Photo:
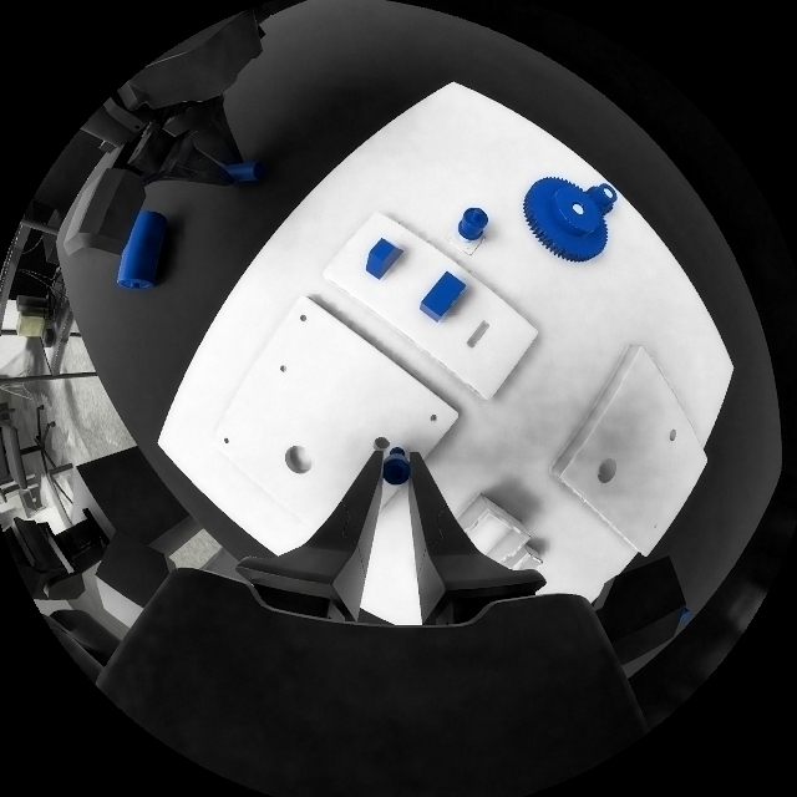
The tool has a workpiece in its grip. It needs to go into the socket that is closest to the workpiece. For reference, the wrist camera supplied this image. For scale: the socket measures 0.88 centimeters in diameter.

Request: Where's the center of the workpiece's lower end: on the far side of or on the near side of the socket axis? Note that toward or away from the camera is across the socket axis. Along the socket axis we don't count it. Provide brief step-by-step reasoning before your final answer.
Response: Leading end at (397, 454), socket at (381, 445)
Gap along the axis ≈ 4.4 mm
Pushed straight in, it lands at (397, 451)
Its miss has a component of 3.2 px to the far side
Scale that way ≈ 1.76 px/mm
Offset = 3.2 / 1.76 = 1.8 mm
Final answer: Far side

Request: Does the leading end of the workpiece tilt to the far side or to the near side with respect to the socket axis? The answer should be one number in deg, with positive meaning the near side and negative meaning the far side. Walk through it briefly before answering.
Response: If it were straight, the workpiece would be seen about 17° from end-on
It's seen about 17° from end-on
Its rear end leans 17 - 17 = 0°
Final answer: 0
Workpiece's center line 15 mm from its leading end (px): (396, 463)
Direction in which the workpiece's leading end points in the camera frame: [0.01, -0.10, 1.00]
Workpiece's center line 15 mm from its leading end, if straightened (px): (396, 463)
